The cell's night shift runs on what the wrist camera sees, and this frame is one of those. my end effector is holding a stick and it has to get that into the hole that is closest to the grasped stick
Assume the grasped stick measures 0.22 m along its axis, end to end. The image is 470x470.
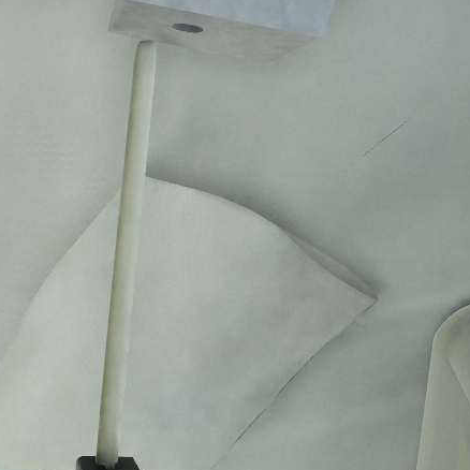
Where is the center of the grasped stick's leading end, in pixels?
(146, 40)

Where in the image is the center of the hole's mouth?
(187, 28)

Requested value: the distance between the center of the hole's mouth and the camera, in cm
14.6 cm

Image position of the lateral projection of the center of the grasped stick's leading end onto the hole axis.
(183, 44)

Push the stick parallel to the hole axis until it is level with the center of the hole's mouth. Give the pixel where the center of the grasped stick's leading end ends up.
(150, 25)

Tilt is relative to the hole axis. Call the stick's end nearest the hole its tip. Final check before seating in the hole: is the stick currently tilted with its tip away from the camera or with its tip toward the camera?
It is tilted with its tip 6° toward the camera.

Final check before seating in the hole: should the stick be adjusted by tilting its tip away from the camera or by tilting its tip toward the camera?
It should be adjusted by tilting its tip 6° away from the camera.

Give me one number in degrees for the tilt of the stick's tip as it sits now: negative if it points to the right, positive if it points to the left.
+9°

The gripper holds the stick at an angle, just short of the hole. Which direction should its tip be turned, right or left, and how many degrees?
Right, 9 degrees

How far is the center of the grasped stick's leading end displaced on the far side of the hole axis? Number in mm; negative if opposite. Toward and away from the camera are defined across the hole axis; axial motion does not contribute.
2

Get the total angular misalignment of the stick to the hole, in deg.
11 degrees
